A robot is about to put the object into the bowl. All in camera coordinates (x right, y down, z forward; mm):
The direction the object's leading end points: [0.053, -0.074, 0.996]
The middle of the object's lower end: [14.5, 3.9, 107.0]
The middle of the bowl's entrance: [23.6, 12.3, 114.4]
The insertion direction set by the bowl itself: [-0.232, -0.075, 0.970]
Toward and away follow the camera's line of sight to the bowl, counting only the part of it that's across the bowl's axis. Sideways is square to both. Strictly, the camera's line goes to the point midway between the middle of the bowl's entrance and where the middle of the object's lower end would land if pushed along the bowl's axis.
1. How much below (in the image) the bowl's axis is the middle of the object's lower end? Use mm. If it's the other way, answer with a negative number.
-5
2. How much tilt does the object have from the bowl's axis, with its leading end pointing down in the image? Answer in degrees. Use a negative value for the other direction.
-6
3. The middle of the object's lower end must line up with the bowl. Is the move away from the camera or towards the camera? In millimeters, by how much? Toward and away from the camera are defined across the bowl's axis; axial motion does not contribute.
away, 13 mm
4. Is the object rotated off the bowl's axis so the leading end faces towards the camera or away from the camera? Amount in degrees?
away, 16°
